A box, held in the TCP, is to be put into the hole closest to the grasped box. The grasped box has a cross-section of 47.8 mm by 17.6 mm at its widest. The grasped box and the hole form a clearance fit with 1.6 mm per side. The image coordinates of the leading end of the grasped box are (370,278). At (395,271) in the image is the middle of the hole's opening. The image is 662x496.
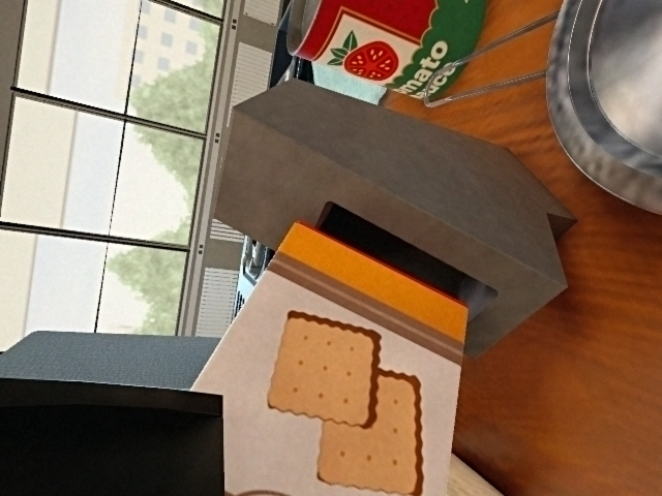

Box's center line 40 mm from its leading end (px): (315,431)
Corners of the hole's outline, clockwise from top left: (327,199), (501,292), (454,334), (303,252)
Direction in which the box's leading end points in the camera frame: [0.34, -0.69, 0.64]
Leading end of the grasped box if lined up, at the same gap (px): (390,286)
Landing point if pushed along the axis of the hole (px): (376,263)
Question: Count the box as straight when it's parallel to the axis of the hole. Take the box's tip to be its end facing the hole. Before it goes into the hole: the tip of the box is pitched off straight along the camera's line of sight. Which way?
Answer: Toward the lens
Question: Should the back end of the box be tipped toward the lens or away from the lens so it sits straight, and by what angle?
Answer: Toward the lens, 11°
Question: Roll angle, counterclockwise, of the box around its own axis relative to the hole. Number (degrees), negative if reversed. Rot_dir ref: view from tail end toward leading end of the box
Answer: 0
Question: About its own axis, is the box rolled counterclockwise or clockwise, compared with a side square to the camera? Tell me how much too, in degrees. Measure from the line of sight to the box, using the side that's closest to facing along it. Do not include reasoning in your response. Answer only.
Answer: Clockwise, 11 degrees
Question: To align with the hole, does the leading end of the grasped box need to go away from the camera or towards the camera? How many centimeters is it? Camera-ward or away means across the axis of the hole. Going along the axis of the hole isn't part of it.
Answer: 0.0 cm
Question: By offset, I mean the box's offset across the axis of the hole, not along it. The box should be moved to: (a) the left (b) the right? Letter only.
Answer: b
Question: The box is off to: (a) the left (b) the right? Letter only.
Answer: a
